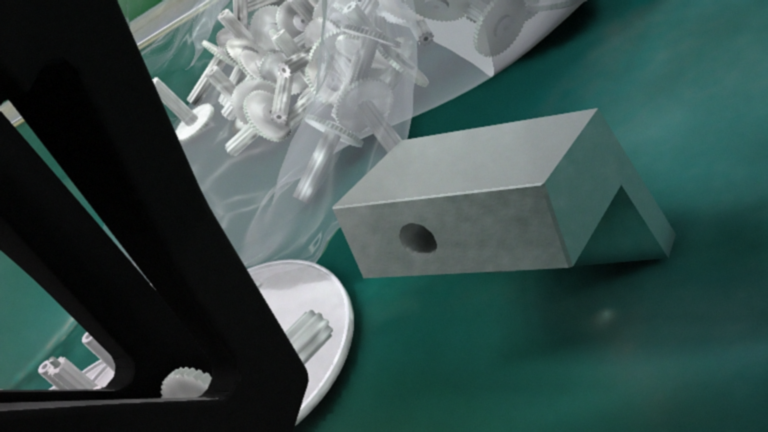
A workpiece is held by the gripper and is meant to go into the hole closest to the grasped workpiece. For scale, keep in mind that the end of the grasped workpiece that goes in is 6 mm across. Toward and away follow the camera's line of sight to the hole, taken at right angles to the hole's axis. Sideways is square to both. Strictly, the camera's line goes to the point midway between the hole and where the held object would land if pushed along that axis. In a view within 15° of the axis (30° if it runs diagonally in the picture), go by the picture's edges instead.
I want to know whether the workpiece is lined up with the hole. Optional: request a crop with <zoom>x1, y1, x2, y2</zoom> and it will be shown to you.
<zoom>230, 120, 510, 400</zoom>
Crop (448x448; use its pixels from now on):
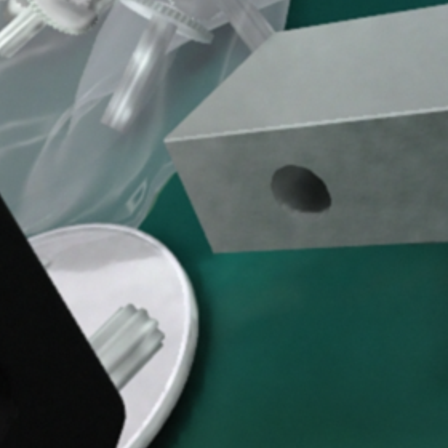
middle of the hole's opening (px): [300, 193]
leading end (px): [141, 327]
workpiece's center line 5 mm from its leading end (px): [112, 356]
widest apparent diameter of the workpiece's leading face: 57 px
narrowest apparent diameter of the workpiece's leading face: 31 px
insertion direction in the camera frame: [0.48, -0.51, 0.71]
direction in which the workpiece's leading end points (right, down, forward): [0.54, -0.52, 0.66]
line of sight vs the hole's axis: 44°
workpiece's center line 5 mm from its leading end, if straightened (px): [115, 356]
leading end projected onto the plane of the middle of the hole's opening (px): [281, 169]
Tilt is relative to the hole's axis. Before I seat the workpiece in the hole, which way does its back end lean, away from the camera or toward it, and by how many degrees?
Away from the camera, by 4 degrees.
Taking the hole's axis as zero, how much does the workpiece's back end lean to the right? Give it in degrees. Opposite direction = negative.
-3
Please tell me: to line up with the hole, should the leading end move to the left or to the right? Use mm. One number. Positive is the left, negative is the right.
-3.7
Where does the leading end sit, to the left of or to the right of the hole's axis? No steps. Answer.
left
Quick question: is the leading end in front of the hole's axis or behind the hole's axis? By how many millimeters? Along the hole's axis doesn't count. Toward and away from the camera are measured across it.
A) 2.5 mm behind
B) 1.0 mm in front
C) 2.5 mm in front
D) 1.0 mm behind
B
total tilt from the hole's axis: 5°
